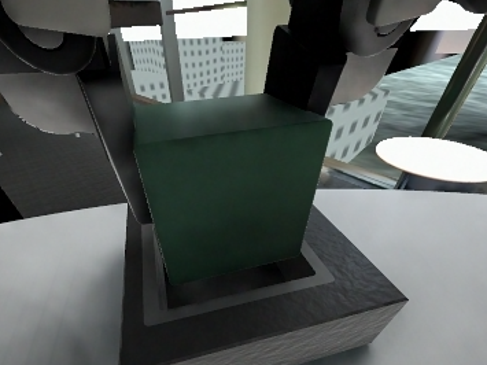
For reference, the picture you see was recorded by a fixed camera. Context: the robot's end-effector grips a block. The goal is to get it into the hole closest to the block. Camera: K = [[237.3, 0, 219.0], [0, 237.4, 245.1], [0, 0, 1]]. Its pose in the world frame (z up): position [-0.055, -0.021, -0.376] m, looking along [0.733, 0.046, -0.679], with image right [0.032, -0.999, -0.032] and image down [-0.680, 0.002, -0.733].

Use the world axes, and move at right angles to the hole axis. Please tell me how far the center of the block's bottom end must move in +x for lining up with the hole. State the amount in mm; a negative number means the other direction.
-3

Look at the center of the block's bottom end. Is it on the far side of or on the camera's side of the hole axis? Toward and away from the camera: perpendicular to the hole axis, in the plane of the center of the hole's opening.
Far side

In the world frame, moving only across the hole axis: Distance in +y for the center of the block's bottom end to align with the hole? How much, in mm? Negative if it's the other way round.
0

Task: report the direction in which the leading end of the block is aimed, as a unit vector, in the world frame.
[-0.02, -0.01, -1.00]

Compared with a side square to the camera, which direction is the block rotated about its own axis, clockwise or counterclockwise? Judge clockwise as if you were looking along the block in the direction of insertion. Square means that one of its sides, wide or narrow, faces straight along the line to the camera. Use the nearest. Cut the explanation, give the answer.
Counterclockwise

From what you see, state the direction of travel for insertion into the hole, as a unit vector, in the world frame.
[0.00, 0.00, -1.00]

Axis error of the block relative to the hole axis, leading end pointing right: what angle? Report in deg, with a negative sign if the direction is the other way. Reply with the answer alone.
0

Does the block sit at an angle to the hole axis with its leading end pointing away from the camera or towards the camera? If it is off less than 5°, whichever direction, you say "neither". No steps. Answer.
neither

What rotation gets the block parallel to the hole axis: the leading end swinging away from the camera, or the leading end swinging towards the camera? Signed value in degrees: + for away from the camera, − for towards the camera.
1
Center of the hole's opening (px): [224, 245]
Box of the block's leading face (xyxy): [160, 202, 300, 288]
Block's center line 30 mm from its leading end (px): [219, 139]
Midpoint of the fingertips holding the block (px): [212, 193]
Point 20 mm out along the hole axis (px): [222, 188]

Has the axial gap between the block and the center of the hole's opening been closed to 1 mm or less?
Yes
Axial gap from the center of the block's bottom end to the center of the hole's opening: 1 mm
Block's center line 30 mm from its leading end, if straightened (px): [220, 140]
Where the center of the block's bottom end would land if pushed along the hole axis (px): [223, 239]
